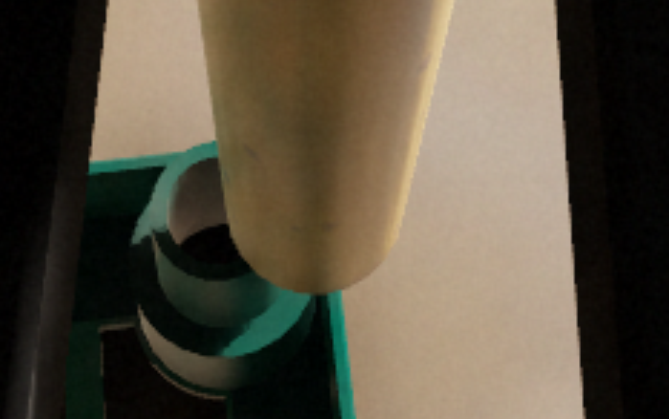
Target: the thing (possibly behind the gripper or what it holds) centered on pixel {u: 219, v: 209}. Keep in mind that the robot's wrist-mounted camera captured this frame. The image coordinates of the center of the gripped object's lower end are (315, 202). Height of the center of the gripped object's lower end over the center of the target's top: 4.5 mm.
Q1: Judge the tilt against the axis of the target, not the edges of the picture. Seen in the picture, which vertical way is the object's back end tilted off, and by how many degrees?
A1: Down, 3°
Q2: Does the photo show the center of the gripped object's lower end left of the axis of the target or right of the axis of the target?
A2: Right
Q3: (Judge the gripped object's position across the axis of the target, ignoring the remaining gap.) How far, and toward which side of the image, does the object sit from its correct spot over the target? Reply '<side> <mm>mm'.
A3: right 11mm
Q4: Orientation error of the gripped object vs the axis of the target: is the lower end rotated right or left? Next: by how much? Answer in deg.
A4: 0°
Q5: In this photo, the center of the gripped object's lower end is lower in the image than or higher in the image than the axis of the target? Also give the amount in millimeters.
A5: 0 mm
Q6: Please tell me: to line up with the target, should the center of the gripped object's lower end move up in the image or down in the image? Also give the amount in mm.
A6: 0 mm
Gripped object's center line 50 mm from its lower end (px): (321, 75)
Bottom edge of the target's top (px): (216, 281)
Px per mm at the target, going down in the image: 9.0
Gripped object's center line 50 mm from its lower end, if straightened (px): (325, 47)
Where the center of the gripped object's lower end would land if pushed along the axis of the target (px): (314, 213)
